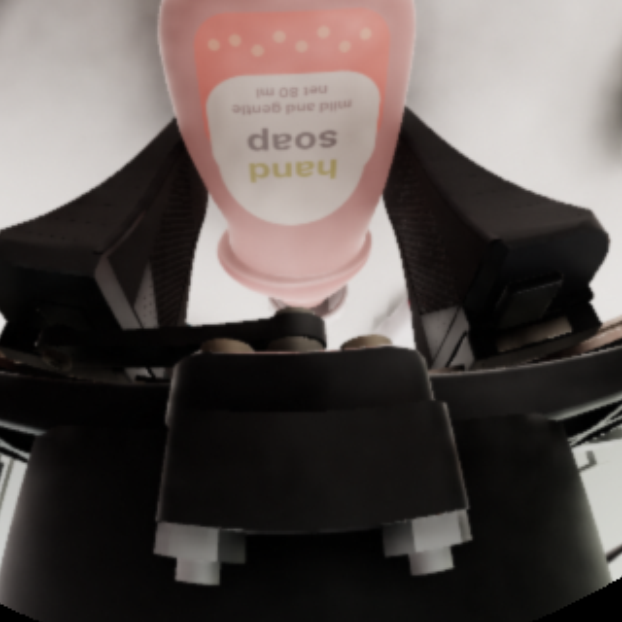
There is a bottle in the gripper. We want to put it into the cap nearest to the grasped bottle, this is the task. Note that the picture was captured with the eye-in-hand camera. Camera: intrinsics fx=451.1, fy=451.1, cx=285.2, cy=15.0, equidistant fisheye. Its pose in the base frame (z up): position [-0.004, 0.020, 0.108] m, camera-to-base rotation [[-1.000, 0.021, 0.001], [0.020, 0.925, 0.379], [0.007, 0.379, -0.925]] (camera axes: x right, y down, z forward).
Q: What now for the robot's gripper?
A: Shift the bottle 2 mm right. Then push it straight in.
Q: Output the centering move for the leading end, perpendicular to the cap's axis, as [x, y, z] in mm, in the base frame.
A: [-1.7, 0.0, -1.2]
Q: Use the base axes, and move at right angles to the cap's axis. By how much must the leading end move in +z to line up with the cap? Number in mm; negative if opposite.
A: -1
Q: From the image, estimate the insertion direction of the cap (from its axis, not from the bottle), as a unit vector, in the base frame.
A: [0.00, 1.00, 0.01]
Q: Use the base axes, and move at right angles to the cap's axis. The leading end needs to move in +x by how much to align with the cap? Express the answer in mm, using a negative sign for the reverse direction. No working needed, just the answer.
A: -2
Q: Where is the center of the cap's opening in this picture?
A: x=307, y=287
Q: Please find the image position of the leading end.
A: x=302, y=285
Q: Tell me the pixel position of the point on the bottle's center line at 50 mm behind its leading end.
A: x=303, y=185
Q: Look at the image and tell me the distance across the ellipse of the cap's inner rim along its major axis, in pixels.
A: 69 px
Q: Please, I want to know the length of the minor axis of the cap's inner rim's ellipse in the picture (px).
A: 55 px
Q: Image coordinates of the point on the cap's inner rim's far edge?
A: x=307, y=261
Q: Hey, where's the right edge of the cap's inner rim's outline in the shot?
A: x=342, y=287
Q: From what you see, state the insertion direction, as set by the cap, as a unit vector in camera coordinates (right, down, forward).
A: [0.02, 0.93, 0.37]
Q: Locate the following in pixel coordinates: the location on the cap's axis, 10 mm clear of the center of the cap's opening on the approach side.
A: x=307, y=271
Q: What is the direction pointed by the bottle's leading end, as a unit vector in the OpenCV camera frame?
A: [0.02, 0.92, 0.38]
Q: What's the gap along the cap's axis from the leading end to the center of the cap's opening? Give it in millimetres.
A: 3 mm
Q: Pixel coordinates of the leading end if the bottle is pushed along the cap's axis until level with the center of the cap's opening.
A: x=302, y=290
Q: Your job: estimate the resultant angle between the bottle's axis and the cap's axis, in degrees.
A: 1°
